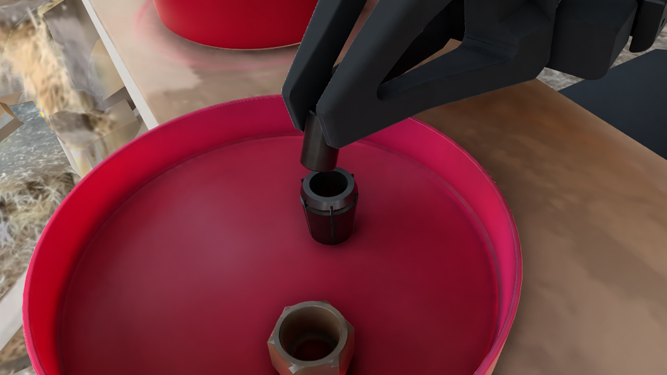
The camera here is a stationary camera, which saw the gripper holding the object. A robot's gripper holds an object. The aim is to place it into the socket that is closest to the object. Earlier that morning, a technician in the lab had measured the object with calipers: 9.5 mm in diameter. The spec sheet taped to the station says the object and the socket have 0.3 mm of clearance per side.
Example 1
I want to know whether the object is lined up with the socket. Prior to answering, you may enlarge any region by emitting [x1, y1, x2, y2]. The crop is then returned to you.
[270, 110, 390, 230]
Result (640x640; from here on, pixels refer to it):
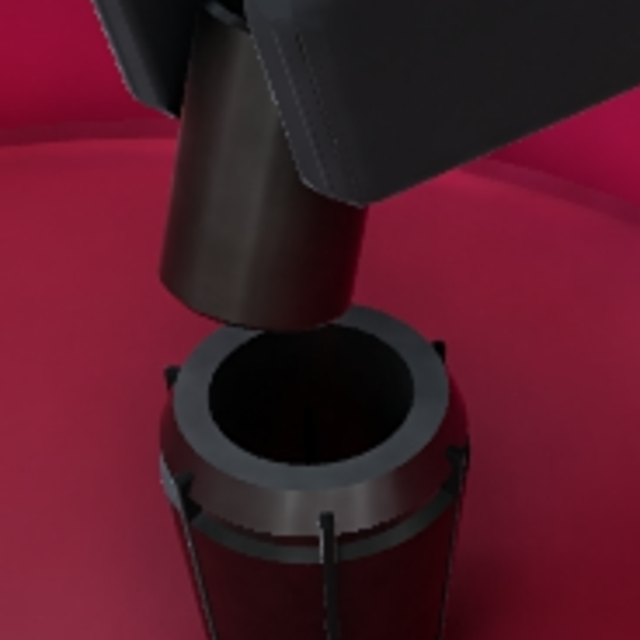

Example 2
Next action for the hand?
Tilt the object's top 12° left and 16° toward the camera, pivoting on its lower end. Move the object 2.4 mm right and 2.5 mm toward the camera. Then guide it straight in.

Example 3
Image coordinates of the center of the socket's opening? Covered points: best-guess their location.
(311, 392)

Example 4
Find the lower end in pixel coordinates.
(254, 290)

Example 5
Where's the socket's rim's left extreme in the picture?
(206, 399)

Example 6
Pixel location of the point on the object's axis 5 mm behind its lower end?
(270, 197)

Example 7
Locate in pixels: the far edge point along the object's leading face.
(246, 248)

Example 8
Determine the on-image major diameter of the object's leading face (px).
196 px

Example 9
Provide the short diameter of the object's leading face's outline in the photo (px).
84 px

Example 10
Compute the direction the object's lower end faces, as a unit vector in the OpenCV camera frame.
[-0.16, 0.87, 0.46]

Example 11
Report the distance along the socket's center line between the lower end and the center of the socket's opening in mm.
4.7 mm

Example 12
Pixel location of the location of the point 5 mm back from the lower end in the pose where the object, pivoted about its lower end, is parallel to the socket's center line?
(248, 211)

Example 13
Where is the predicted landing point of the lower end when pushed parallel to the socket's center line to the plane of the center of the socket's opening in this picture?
(259, 360)

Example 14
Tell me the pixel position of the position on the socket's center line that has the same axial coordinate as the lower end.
(306, 322)
